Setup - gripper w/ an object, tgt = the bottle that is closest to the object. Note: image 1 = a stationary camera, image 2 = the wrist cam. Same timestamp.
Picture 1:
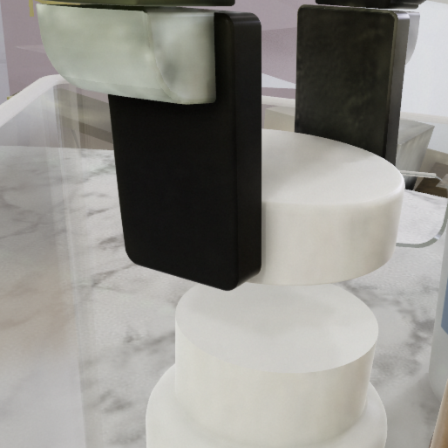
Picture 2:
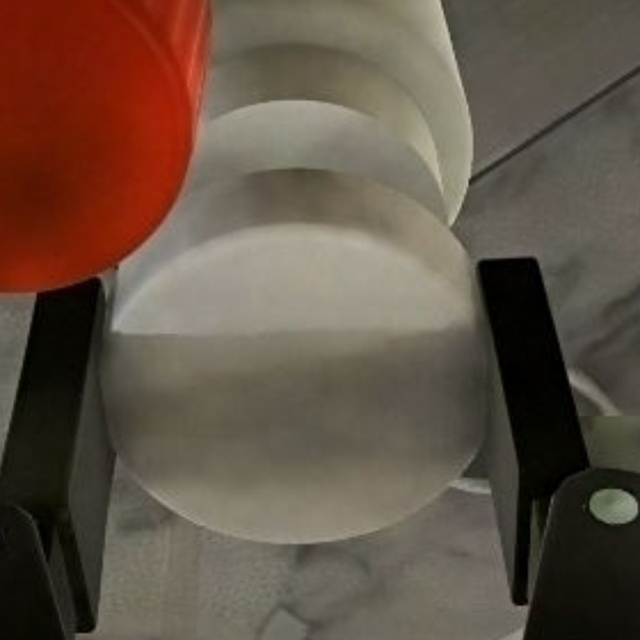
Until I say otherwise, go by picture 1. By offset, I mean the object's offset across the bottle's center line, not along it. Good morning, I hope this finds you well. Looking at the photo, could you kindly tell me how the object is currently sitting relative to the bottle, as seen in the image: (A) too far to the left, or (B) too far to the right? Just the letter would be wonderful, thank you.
A
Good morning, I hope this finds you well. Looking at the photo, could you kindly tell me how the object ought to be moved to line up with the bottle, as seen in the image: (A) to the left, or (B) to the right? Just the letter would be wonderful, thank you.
B
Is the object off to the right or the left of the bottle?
It's off to the left.
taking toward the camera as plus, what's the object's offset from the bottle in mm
-1.7 mm
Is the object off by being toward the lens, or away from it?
Away from the lens, 1.7 mm.
